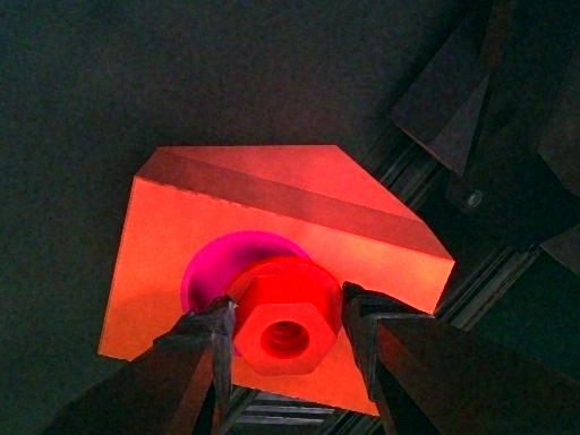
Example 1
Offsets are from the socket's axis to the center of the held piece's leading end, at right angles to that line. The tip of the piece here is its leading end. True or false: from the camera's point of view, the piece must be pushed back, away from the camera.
True

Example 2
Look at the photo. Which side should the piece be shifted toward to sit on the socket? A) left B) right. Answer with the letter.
A

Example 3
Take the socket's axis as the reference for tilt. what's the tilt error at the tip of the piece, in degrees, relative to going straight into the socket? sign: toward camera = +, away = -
+8.6°

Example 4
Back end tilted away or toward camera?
away
